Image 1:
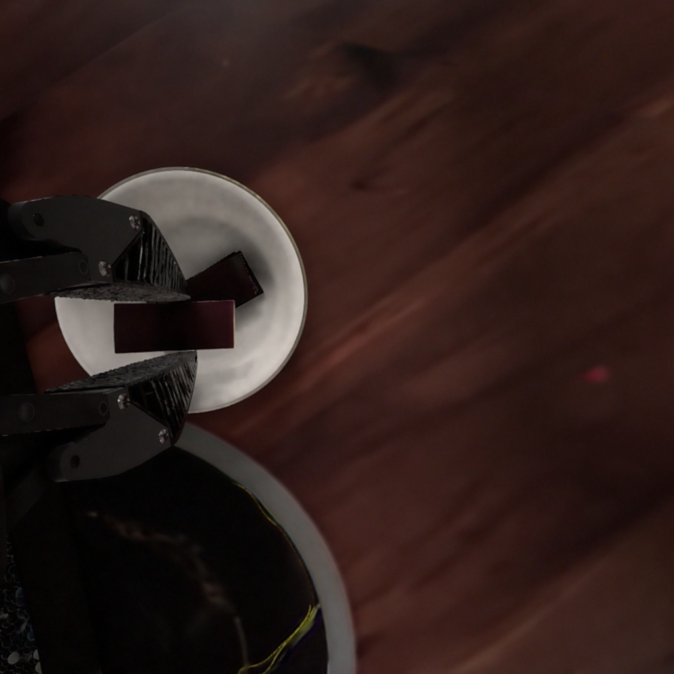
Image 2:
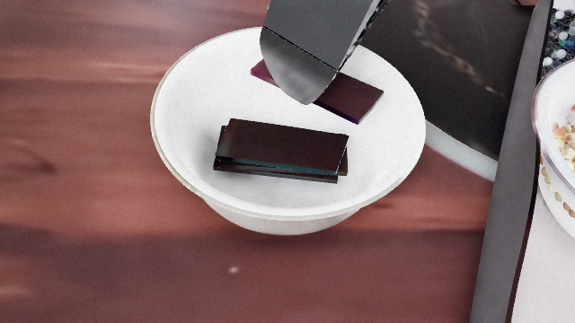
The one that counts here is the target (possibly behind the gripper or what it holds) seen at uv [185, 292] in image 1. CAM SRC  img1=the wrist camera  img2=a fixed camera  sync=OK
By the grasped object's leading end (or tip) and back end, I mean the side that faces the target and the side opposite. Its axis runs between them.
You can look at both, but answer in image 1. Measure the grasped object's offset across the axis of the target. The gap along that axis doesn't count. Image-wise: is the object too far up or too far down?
Too far down
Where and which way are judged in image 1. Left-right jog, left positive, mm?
-3.5 mm
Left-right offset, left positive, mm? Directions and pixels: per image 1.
3.5 mm
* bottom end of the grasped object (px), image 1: (176, 326)
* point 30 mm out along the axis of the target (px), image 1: (168, 289)
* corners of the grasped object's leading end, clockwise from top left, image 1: (113, 303), (234, 300), (236, 349), (116, 353)
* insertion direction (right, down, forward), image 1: [-0.12, -0.06, 0.99]
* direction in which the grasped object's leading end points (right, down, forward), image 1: [-0.11, -0.06, 0.99]
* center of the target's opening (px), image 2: (288, 107)
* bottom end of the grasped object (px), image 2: (316, 84)
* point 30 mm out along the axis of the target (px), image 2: (293, 47)
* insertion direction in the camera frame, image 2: [-0.06, 0.65, 0.76]
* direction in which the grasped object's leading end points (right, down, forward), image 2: [-0.07, 0.65, 0.76]
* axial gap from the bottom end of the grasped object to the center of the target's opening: 3.3 mm
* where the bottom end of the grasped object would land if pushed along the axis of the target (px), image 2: (315, 90)
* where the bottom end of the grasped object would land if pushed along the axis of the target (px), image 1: (177, 326)
